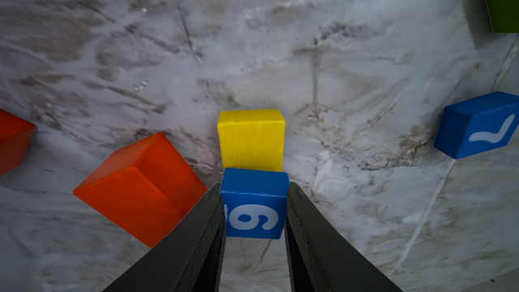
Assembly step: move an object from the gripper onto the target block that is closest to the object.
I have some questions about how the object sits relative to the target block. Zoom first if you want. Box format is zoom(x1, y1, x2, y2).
zoom(160, 90, 320, 250)
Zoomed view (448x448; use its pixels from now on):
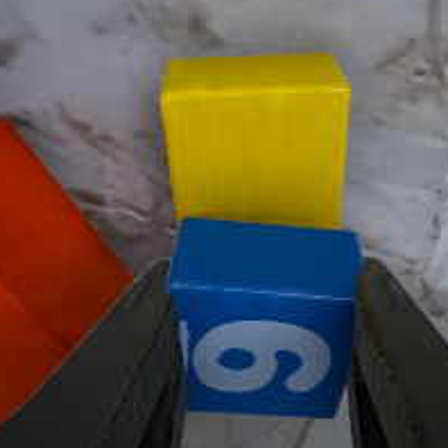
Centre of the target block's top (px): (259, 171)
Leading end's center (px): (260, 284)
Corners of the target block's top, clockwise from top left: (157, 95), (352, 86), (341, 233), (178, 245)
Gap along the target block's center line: 7 mm
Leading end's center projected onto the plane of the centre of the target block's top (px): (257, 257)
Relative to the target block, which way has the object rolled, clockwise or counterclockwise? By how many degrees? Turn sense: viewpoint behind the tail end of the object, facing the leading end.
Clockwise, 8°
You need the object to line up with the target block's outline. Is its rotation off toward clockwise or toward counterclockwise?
It's off toward clockwise.
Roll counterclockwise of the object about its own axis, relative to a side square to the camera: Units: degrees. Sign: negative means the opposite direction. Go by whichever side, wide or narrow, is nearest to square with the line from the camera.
-6
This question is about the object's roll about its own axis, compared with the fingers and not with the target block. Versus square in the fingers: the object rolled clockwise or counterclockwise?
Clockwise
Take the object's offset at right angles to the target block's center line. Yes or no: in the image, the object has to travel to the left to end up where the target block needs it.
No
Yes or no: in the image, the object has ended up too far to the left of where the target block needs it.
Yes
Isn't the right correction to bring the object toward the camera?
Yes
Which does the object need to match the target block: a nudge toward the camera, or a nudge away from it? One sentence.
It needs a nudge toward the camera.
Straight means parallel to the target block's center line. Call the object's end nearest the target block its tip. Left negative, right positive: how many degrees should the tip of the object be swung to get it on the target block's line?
-5°
